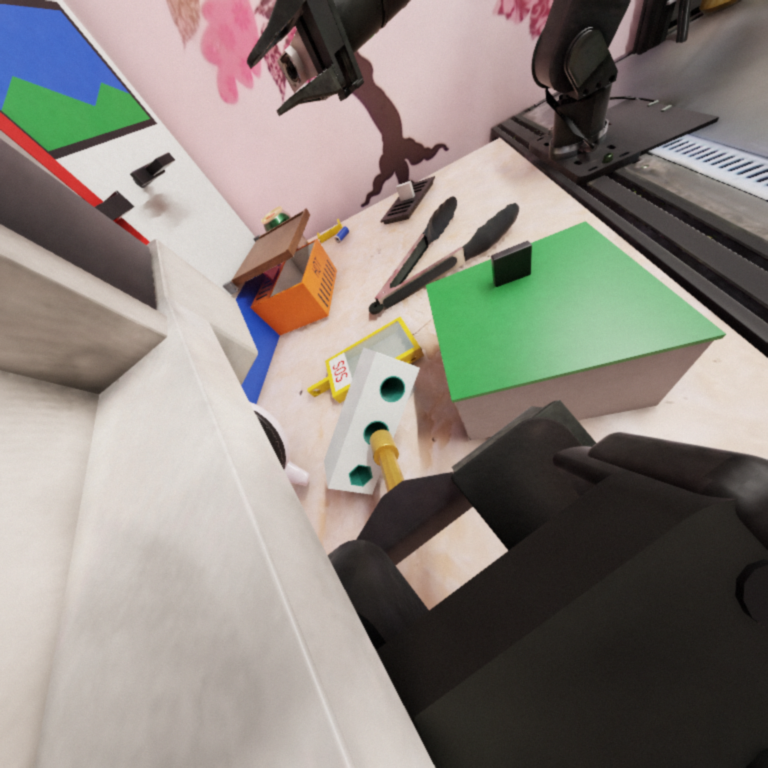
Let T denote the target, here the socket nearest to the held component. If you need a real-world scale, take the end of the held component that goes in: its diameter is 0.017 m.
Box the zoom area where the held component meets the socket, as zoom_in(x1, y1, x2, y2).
zoom_in(330, 410, 430, 510)
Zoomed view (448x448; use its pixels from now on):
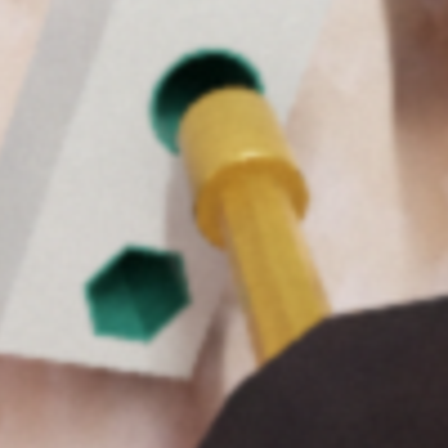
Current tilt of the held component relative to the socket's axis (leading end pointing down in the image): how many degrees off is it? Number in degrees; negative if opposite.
-5
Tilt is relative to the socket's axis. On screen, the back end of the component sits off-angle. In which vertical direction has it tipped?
Down
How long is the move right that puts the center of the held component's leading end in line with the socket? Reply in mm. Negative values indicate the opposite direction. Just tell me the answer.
0.5
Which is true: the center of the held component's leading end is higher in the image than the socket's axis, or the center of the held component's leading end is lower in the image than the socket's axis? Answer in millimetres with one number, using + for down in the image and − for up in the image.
-1.6
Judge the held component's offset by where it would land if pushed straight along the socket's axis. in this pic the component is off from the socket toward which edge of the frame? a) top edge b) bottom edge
a
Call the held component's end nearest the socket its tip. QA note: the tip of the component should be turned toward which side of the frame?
Left
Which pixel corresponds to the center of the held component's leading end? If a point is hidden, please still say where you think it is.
(227,129)
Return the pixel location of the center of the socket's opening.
(207,104)
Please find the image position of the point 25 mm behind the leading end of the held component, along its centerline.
(256,217)
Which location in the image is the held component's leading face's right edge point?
(276,125)
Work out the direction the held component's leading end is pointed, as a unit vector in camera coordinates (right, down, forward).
[-0.18, -0.30, 0.94]
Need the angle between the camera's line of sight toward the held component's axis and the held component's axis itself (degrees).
32
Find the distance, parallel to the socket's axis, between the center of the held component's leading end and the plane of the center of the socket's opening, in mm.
13.6 mm
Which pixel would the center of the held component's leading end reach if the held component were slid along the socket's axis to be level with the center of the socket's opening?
(205,96)
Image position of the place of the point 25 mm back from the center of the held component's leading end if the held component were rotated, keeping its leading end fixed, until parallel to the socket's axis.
(277,202)
